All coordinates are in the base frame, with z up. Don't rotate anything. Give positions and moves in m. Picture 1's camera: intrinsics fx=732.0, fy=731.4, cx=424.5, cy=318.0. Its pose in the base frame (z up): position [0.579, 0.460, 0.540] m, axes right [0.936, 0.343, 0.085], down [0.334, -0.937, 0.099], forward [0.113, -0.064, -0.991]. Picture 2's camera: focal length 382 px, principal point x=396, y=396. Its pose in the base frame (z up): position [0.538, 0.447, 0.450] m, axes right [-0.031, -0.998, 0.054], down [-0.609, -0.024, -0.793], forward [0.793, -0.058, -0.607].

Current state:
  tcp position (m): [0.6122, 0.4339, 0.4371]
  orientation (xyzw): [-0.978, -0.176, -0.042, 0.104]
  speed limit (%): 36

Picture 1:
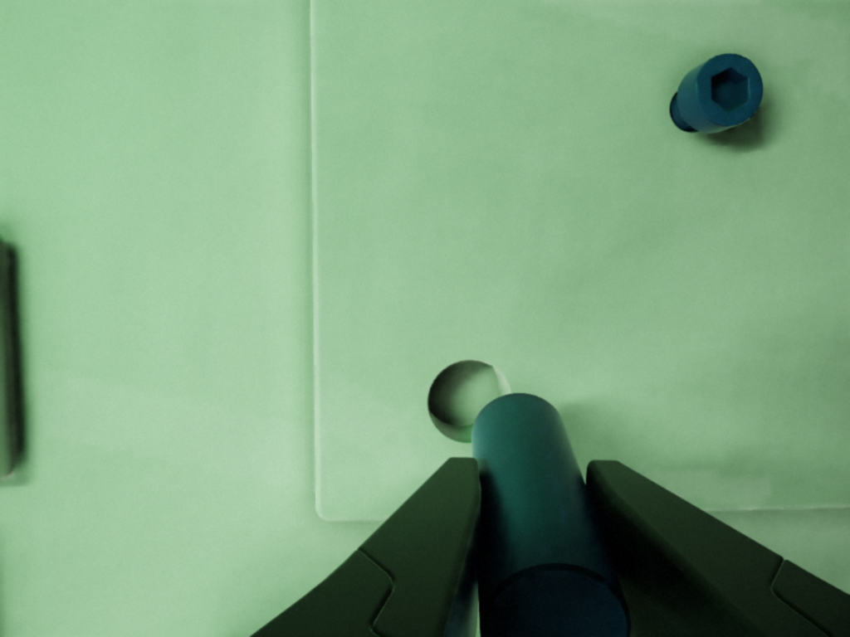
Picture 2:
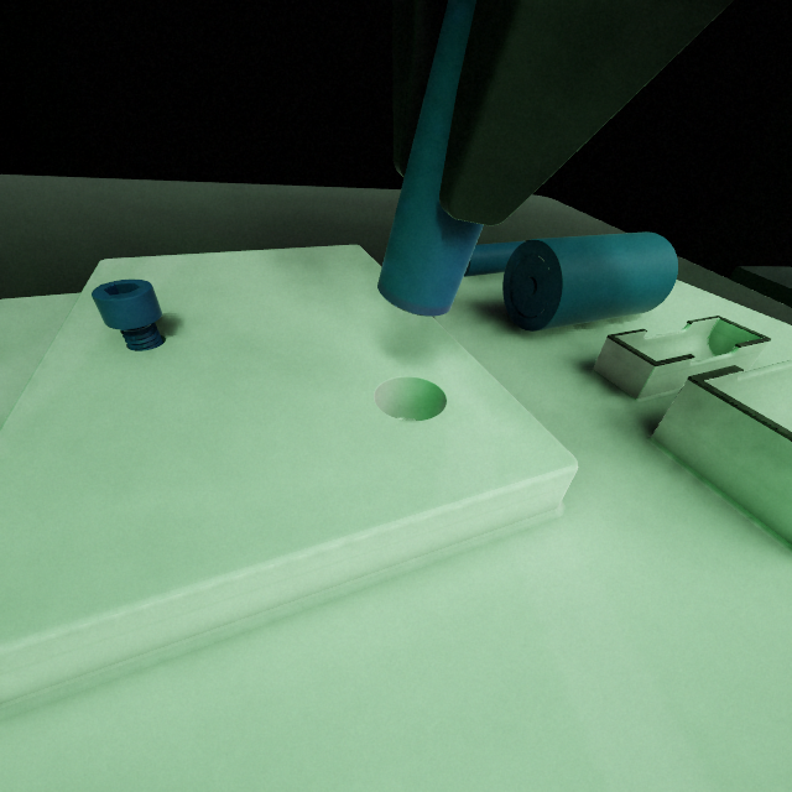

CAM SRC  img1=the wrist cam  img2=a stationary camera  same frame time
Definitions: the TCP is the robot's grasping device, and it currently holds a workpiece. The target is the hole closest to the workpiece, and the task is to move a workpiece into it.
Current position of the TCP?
[0.6122, 0.4339, 0.4371]
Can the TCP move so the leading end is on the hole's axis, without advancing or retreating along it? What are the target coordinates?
[0.6070, 0.4332, 0.4371]
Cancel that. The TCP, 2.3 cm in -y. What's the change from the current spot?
[0.0000, -0.0230, 0.0000]
